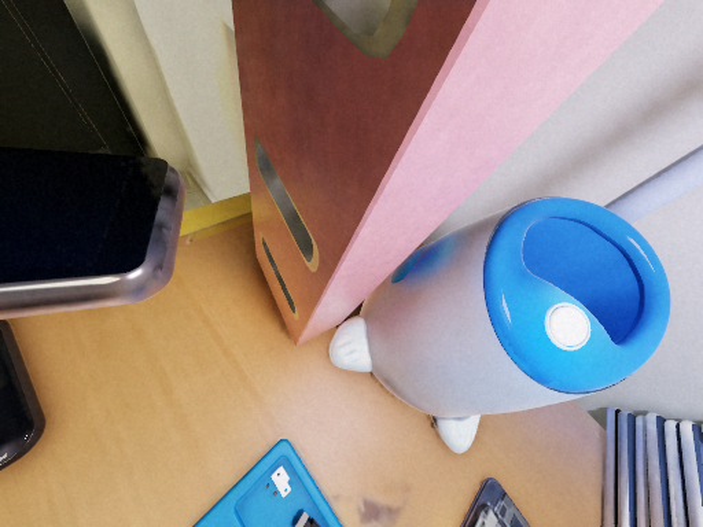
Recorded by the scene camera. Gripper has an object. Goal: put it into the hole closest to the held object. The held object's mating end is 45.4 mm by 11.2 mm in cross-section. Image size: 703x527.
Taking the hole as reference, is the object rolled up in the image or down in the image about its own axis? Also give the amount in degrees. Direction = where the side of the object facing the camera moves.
up, 6°

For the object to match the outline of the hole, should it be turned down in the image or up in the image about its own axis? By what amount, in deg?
down, 6°

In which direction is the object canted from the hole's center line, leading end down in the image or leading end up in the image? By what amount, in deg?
down, 10°

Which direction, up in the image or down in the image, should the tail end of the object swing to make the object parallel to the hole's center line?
down

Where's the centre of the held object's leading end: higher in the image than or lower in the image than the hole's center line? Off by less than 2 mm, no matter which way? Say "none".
none

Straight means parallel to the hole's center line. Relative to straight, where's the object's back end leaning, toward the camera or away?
It's leaning away from the camera.

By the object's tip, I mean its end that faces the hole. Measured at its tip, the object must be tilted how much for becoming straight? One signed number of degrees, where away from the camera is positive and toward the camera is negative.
+11°

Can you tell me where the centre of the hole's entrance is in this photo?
x=282, y=200

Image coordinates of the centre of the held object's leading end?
x=179, y=220

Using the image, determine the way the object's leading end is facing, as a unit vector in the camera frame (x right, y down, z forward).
[0.92, -0.09, 0.37]

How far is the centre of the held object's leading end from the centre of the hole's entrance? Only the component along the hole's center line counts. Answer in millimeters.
28.6 mm

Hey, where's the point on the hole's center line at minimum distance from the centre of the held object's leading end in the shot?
x=178, y=218

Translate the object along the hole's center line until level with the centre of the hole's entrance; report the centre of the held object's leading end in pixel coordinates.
x=282, y=202
